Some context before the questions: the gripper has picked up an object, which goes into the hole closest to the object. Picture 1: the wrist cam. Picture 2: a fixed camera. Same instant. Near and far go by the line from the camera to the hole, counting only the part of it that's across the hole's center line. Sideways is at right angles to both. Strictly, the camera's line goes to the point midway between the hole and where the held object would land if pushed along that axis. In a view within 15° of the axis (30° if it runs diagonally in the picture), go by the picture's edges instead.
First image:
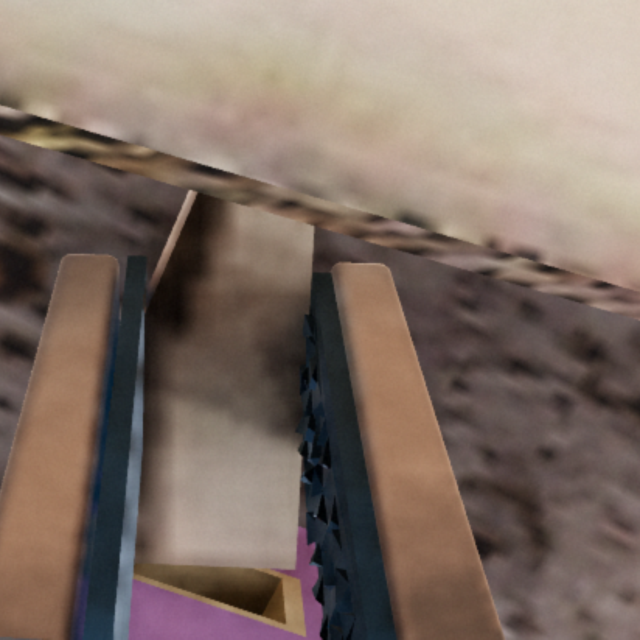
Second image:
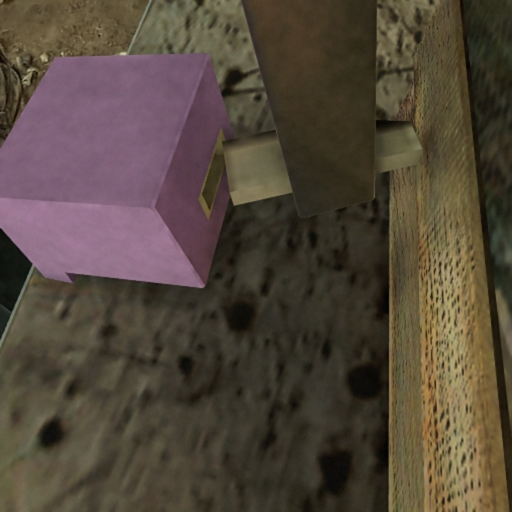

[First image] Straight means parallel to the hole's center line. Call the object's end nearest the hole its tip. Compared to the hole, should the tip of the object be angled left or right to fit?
Left.

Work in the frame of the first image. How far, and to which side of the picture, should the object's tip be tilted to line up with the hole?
20° to the left
